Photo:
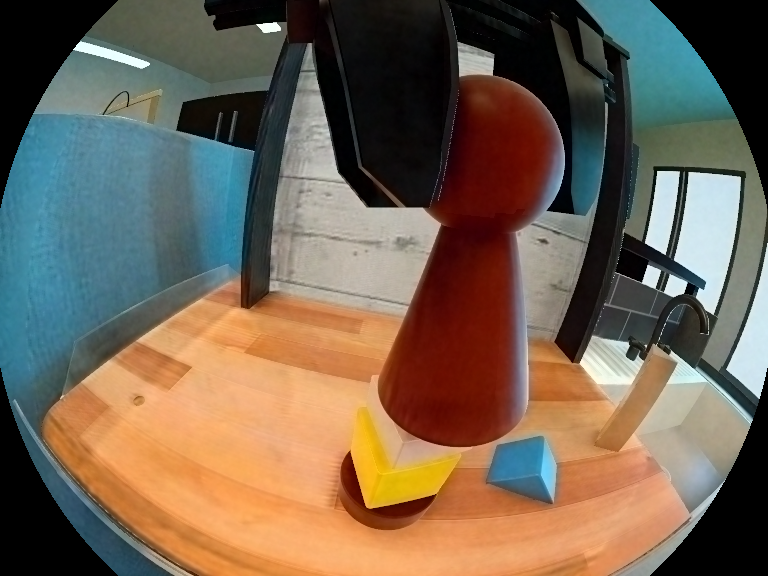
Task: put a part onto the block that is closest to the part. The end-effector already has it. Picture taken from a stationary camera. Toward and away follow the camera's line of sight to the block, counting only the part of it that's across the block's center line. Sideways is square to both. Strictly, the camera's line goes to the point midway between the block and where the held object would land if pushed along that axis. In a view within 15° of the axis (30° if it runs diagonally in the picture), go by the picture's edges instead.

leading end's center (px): (453, 388)
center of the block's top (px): (428, 398)
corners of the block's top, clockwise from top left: (370, 374), (445, 367), (489, 421), (402, 443)
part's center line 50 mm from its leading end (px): (479, 181)
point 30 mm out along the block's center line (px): (456, 311)
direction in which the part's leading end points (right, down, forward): [-0.01, 0.93, 0.36]
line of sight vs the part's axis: 49°
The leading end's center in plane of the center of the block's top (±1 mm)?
no
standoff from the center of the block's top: 12 mm
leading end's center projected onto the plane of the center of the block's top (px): (440, 419)
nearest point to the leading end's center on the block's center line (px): (438, 368)
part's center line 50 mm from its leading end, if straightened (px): (513, 188)
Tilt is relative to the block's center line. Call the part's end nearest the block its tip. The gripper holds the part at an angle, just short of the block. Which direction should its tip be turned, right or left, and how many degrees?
Left, 8 degrees
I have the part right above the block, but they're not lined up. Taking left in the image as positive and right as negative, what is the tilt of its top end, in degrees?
8°
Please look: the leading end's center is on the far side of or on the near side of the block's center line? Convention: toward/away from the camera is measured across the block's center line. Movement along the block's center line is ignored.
near side
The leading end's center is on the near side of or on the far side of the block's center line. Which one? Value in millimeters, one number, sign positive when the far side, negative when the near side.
-7
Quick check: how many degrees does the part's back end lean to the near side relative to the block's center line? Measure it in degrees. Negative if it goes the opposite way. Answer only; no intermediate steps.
5
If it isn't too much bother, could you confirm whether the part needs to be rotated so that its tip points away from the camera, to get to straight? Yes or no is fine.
No
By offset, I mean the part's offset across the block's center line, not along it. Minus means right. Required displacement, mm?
6 mm
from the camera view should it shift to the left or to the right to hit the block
to the left
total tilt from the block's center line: 10°
